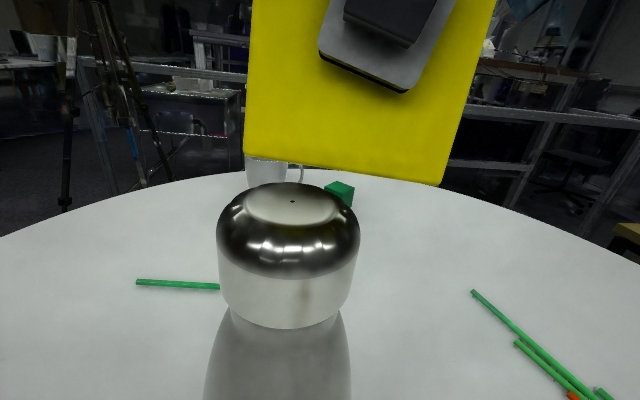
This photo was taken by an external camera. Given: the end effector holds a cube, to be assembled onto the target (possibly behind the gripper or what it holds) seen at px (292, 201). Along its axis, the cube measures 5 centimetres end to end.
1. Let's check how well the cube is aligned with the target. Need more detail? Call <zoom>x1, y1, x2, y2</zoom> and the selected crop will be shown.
<zoom>140, 20, 490, 370</zoom>
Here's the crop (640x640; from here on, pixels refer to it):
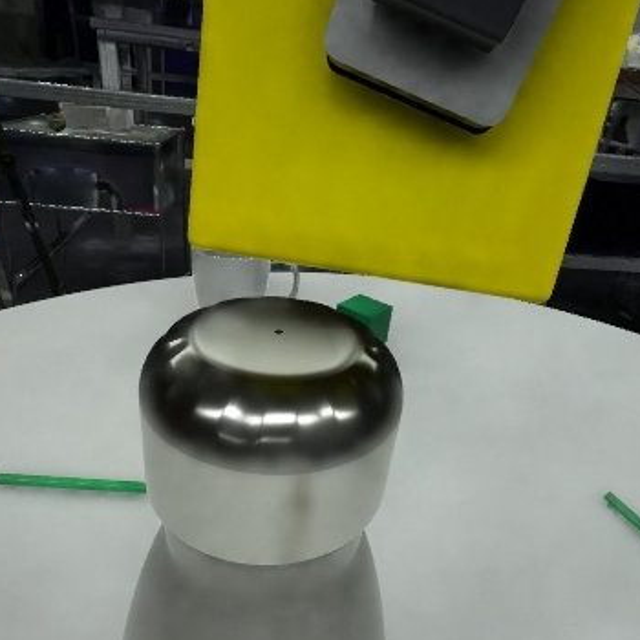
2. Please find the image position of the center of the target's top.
[279, 332]
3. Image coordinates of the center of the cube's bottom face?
[363, 248]
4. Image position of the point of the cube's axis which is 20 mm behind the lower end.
[384, 129]
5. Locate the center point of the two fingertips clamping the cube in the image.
[391, 133]
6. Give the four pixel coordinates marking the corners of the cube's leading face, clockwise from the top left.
[183, 248], [251, 214], [466, 248], [551, 307]
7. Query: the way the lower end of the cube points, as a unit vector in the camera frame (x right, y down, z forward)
[-0.15, 0.94, 0.31]
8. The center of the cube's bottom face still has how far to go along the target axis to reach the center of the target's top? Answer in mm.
10.1 mm
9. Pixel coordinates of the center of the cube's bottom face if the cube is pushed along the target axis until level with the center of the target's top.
[355, 300]
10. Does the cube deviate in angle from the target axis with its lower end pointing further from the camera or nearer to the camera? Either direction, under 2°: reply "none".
nearer
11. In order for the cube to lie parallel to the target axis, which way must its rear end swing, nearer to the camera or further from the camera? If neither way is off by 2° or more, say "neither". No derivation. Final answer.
nearer
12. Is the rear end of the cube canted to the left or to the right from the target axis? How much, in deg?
right, 2°
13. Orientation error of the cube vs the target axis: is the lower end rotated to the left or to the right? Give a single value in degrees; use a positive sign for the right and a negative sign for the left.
-2
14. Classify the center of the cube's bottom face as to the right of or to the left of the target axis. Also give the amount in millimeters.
right, 12.4 mm
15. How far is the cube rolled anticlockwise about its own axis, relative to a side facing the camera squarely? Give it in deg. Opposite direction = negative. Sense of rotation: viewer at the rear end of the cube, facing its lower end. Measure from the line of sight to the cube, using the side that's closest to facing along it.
3
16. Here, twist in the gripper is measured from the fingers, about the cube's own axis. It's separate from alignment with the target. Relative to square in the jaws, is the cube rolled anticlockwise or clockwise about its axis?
anticlockwise
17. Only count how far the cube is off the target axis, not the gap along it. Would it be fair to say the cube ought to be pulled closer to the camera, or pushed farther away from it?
pulled
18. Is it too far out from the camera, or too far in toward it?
Too far out from the camera, 16.0 mm.
